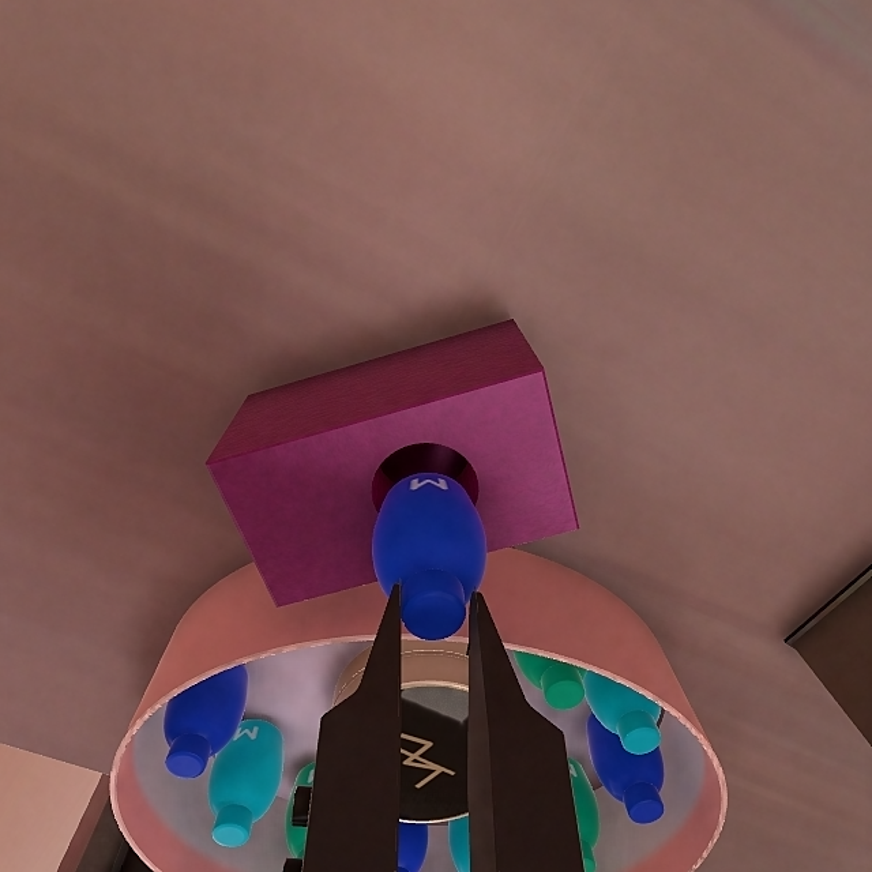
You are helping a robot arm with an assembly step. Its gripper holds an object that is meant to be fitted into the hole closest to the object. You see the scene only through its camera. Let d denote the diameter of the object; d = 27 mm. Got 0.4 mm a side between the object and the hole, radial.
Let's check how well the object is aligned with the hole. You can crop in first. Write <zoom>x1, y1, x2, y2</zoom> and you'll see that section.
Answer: <zoom>320, 340, 590, 610</zoom>
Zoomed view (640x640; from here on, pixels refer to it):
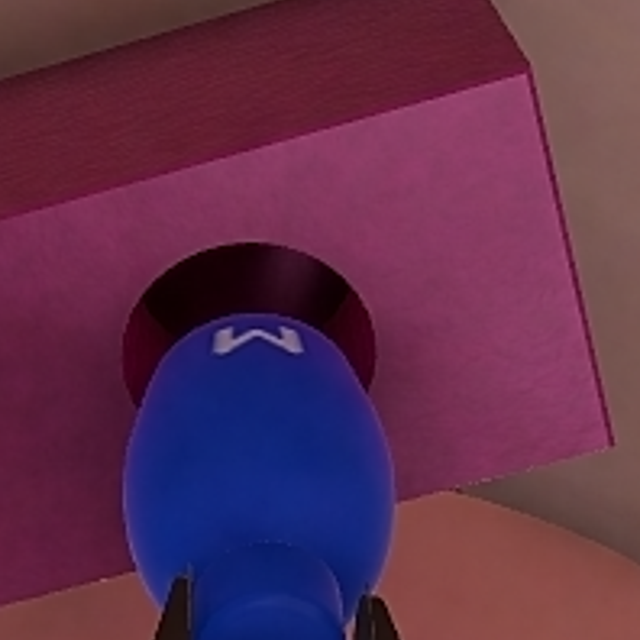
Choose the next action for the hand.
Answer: Move the object 4.8 mm toward the viewer. Then slide it straight in.
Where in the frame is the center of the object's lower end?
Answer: (253, 401)
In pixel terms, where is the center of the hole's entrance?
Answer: (249, 357)
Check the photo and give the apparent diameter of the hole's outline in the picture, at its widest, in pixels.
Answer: 254
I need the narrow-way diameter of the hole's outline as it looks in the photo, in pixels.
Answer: 221
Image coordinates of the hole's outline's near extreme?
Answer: (242, 242)
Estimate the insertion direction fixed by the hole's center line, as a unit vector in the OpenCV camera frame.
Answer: [-0.04, -0.42, 0.91]
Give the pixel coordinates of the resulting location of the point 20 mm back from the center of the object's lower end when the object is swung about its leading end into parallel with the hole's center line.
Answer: (259, 508)
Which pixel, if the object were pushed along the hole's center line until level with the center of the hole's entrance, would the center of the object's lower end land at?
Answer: (252, 395)
